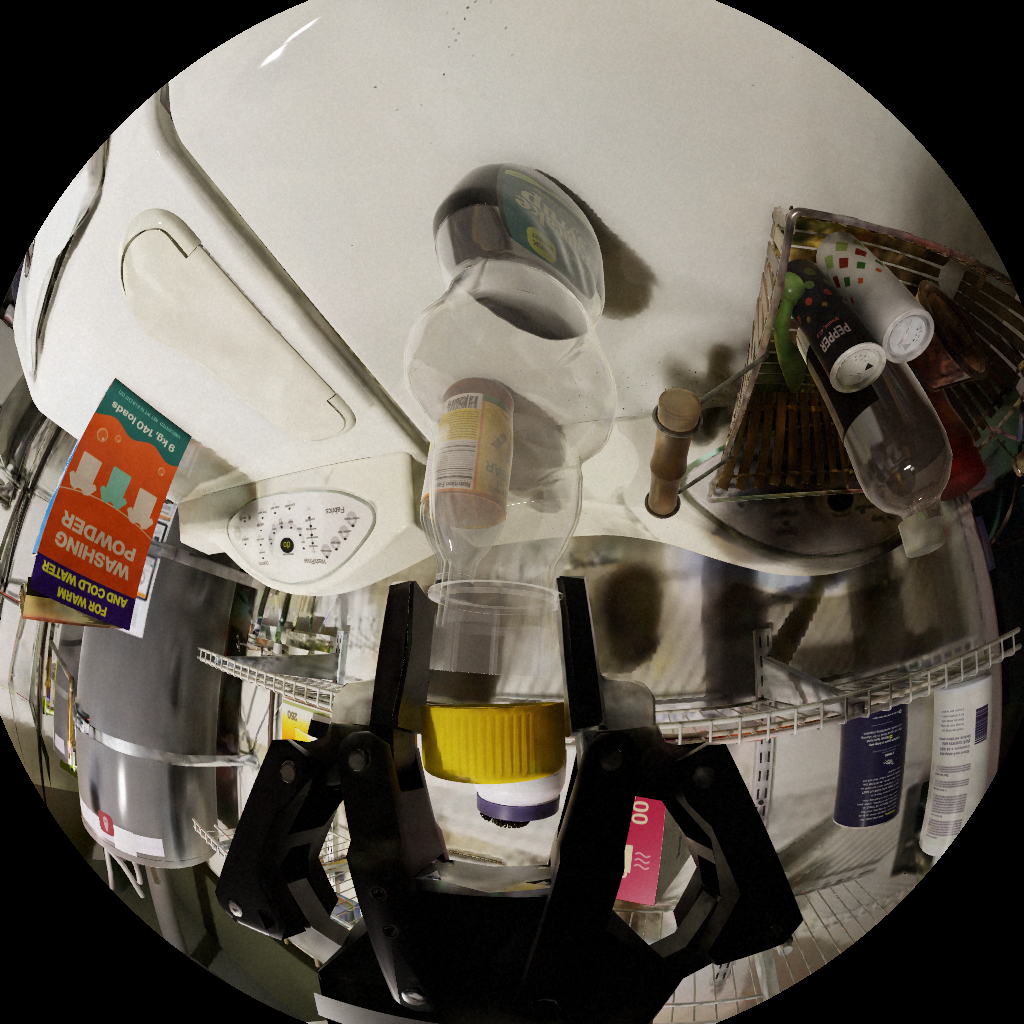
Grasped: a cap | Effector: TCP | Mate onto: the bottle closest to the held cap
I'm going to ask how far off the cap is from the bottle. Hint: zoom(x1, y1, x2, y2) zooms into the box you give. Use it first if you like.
zoom(380, 630, 610, 860)
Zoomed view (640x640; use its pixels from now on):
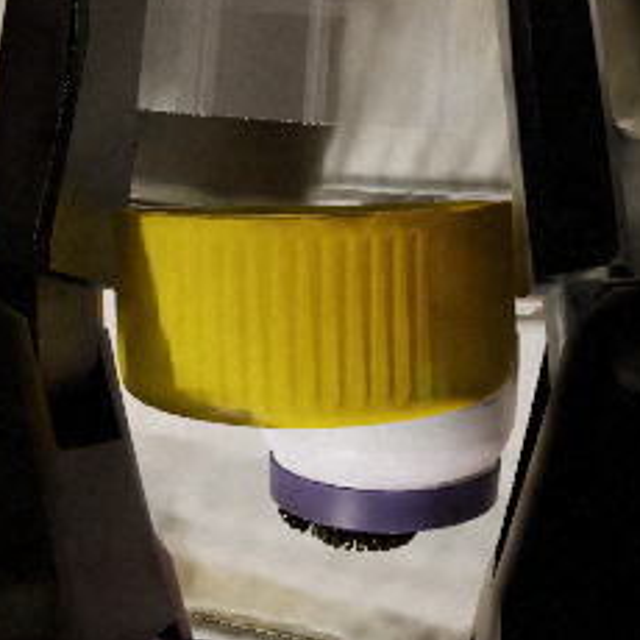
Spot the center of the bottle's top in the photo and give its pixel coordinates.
[311, 124]
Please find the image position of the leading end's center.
[312, 209]
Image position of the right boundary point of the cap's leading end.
[508, 199]
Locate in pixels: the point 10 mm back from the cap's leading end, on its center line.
[316, 318]
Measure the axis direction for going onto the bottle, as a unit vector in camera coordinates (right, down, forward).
[0.05, -0.91, 0.42]
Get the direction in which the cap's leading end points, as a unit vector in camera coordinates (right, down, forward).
[-0.04, -0.88, 0.46]
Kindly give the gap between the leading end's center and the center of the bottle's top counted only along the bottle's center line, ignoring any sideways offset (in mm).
8
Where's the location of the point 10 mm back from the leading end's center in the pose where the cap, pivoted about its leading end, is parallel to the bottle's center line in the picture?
[305, 317]
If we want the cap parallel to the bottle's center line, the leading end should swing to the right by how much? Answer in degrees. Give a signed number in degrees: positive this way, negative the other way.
5.2
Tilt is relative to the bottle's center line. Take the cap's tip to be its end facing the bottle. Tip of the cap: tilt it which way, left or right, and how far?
5.2° to the right
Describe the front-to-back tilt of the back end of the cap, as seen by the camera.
Leaning toward the camera
